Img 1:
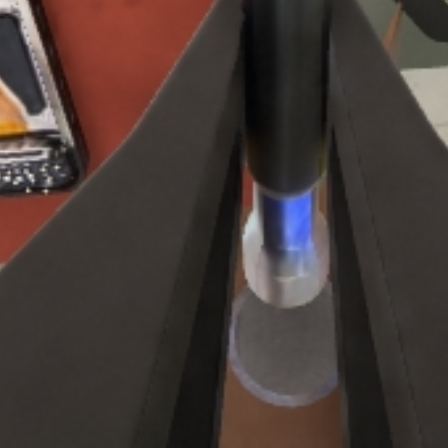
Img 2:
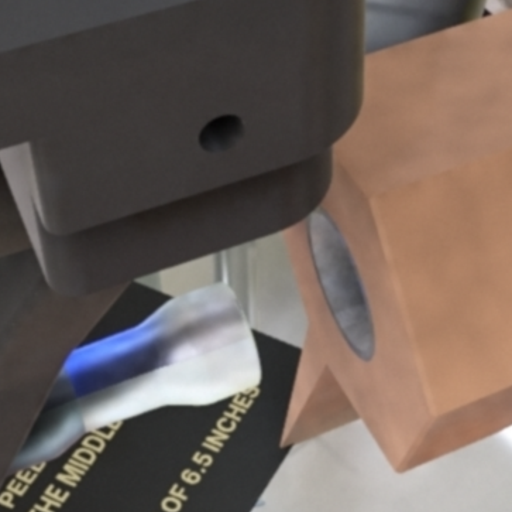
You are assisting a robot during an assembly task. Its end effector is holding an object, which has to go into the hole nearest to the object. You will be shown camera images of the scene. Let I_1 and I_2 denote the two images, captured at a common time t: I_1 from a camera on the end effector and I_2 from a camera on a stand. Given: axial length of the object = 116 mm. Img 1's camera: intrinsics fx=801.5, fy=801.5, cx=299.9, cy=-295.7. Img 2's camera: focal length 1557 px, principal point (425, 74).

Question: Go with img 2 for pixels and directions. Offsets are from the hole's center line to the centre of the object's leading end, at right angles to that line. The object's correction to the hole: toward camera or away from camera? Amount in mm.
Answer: Toward camera, 1.1 mm.
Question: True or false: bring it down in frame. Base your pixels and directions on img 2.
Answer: False
